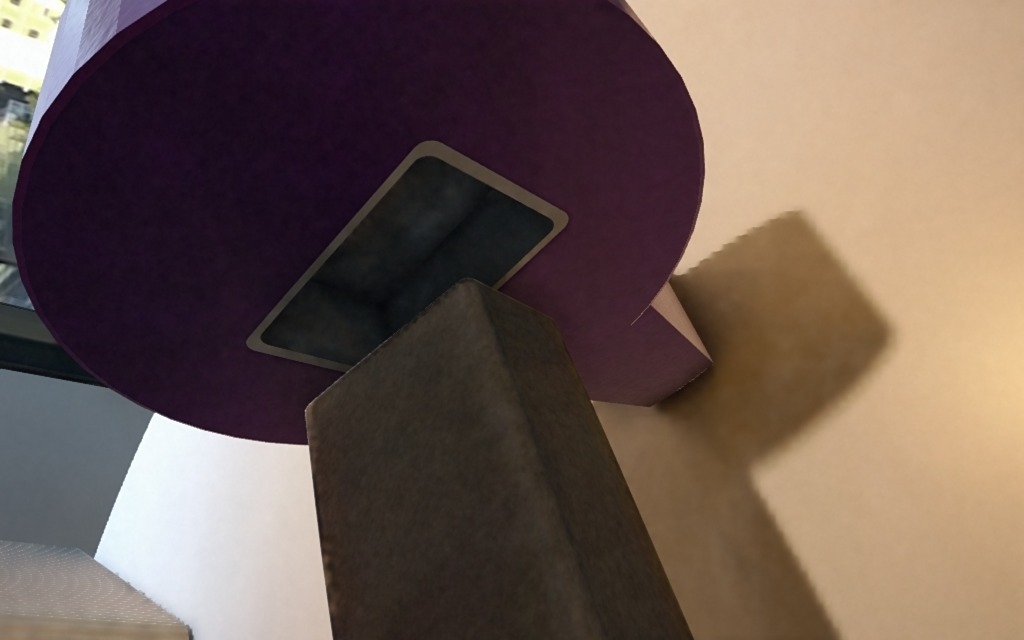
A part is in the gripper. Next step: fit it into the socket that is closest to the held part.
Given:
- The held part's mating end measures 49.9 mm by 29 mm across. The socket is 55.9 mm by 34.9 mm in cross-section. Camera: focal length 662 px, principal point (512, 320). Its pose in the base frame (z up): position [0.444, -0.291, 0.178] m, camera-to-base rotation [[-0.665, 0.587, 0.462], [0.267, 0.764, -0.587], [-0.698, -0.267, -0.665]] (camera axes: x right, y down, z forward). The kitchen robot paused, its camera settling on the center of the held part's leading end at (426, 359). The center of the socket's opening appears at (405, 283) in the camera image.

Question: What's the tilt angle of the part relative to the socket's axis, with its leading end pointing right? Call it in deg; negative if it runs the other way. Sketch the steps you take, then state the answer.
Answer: Leading end at (426, 359)
50 mm back along its center line: (491, 598)
If it were straight, that would be at (484, 600)
The difference has a component of 7.2 px right
At about 6.09 px/mm, that's 7.2 / 6.09 = 1.2 mm
Its back end leans asin(1.2 / 50) = 1° that way, so its leading end points left
Answer: -1
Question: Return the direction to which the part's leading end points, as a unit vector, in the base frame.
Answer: [0.02, -1.00, 0.02]
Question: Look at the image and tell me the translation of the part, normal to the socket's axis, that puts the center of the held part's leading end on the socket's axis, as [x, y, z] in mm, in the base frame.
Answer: [-9.9, 0.0, 10.8]
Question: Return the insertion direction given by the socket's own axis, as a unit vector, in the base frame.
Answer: [0.00, -1.00, 0.00]
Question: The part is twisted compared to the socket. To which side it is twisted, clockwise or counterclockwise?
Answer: Clockwise
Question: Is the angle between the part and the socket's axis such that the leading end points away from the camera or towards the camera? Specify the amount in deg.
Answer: 0 deg
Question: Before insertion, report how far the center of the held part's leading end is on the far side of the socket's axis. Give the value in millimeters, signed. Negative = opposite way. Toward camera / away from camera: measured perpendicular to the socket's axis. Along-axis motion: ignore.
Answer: +14.6
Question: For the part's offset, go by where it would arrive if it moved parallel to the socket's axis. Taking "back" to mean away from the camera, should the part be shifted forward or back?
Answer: forward
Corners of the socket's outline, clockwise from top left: (421, 146), (559, 223), (395, 377), (255, 341)
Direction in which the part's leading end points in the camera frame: [-0.29, -0.76, 0.58]
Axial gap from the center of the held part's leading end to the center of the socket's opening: 9.2 mm
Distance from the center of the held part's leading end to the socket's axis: 14.7 mm
